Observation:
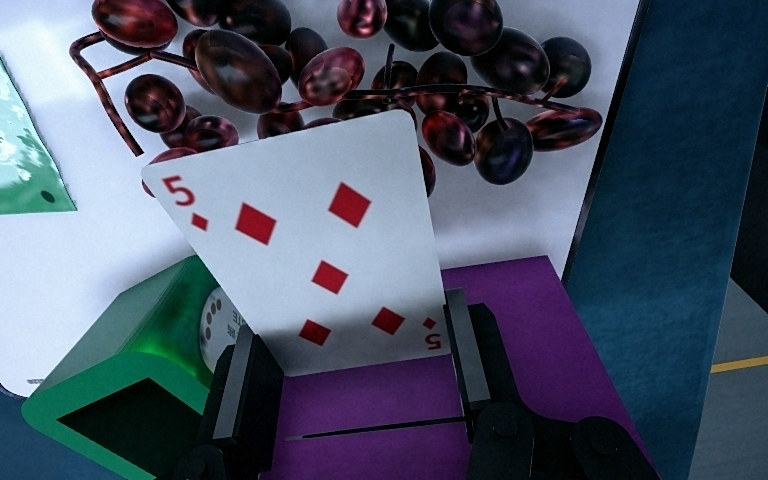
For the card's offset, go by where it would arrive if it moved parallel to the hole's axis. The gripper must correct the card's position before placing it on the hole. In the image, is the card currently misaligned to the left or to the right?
To the left

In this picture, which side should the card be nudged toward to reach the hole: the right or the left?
It should be nudged toward the right.

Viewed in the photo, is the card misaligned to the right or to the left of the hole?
Left

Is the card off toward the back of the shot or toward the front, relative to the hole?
Toward the back

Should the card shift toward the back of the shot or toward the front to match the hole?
Toward the front

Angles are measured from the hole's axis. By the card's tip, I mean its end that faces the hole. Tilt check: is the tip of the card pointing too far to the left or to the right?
right

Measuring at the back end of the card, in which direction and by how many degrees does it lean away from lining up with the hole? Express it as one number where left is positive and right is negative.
+4°

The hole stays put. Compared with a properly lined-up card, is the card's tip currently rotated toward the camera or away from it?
The tip is rotated 7° away from the camera.

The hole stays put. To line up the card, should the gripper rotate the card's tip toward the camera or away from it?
Rotate the tip 7° toward the camera.
